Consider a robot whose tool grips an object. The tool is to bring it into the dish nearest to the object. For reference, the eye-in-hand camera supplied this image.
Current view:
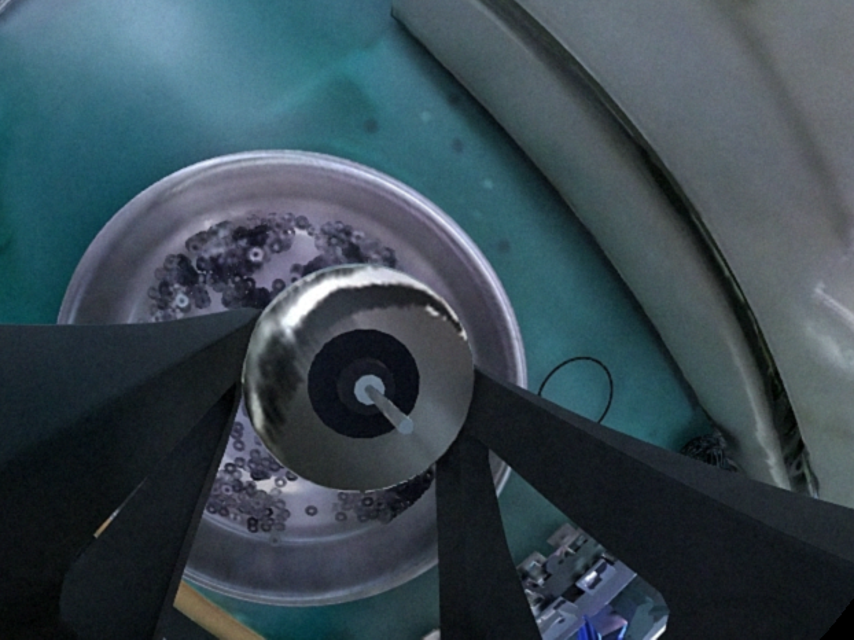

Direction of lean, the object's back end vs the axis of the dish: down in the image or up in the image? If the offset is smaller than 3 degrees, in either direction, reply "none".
Up
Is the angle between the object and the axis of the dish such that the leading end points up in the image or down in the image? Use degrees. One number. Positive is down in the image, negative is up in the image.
5
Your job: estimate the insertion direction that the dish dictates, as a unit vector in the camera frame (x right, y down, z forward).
[-0.11, 0.09, 0.99]
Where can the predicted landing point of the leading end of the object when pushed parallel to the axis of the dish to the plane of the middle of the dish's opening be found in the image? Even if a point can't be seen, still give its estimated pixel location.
[350, 350]
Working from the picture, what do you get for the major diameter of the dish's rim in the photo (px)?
457
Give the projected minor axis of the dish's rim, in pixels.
425
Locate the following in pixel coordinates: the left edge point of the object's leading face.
[243, 379]
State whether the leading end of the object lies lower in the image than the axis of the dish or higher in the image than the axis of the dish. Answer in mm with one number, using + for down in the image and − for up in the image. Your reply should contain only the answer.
-17.2
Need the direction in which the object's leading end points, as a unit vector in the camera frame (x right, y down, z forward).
[-0.18, 0.18, 0.97]
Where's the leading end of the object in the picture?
[359, 379]
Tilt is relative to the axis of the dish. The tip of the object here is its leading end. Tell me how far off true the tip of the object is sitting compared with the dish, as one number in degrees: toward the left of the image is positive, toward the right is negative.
4°
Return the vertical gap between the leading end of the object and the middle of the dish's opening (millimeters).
29.8
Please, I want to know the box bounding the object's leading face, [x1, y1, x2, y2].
[244, 265, 467, 485]
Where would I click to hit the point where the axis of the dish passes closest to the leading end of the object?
[256, 468]
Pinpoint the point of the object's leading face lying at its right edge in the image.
[467, 373]
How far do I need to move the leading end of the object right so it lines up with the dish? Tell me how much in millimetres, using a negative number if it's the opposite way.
-18.6
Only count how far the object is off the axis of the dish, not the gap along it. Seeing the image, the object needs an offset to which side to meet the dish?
The left
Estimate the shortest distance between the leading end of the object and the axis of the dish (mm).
25.3
